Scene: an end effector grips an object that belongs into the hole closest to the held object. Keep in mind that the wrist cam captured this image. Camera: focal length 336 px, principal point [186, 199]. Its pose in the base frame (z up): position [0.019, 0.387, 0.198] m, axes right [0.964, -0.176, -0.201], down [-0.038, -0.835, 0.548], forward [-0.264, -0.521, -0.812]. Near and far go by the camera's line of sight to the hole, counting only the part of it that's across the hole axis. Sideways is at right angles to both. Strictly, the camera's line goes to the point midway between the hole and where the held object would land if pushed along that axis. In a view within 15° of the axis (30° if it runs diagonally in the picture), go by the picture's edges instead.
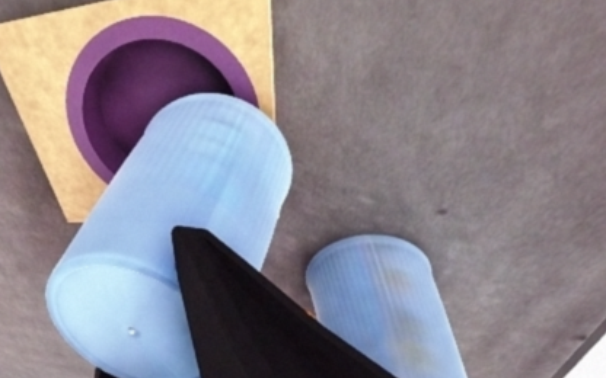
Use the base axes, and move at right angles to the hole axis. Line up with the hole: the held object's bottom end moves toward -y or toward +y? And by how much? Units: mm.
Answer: +y, 25.6 mm
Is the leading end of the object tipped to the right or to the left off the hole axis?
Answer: right
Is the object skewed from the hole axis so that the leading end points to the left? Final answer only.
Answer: no
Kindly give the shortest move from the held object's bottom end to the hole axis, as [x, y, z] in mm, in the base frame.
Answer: [-25.8, 25.6, 0.0]
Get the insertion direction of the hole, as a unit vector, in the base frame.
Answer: [0.00, 0.00, -1.00]
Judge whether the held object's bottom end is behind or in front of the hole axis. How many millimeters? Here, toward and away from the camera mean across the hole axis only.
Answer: behind, 7.2 mm
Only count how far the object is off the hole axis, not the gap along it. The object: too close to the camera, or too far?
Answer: Too far
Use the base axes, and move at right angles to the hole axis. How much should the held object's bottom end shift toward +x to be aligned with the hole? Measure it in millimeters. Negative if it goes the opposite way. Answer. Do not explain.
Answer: -25.8
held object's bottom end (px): [211, 170]
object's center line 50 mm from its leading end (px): [186, 221]
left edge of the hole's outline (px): [84, 91]
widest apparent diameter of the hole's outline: 168 px
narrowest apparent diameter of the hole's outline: 148 px
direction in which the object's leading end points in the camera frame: [0.27, -0.51, 0.82]
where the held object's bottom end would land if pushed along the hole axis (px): [212, 166]
